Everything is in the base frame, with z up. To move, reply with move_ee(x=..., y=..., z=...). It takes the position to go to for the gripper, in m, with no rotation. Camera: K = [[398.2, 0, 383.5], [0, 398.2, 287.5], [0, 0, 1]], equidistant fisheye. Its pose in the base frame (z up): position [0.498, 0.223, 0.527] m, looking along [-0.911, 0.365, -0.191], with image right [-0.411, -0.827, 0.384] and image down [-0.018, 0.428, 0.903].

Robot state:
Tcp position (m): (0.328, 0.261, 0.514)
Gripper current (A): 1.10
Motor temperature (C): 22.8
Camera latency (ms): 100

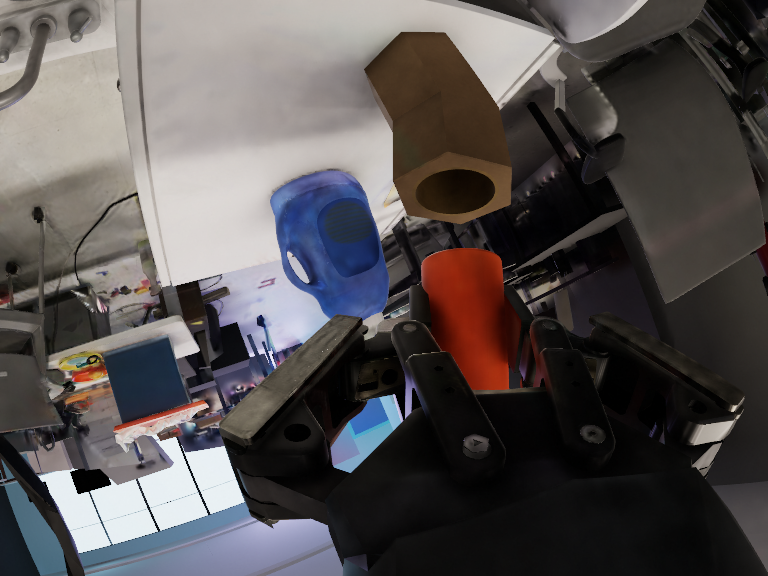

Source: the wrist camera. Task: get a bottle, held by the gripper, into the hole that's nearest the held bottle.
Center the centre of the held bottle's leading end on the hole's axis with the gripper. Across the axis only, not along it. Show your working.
Now at (0.328, 0.261, 0.514)
Move by (0.002, -0.001, -0.001)
x: 0.328 + 0.002 = 0.330
y: 0.261 - 0.001 = 0.260
z: 0.514 - 0.001 = 0.513
So: move_ee(x=0.330, y=0.260, z=0.513)

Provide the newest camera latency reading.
100 ms
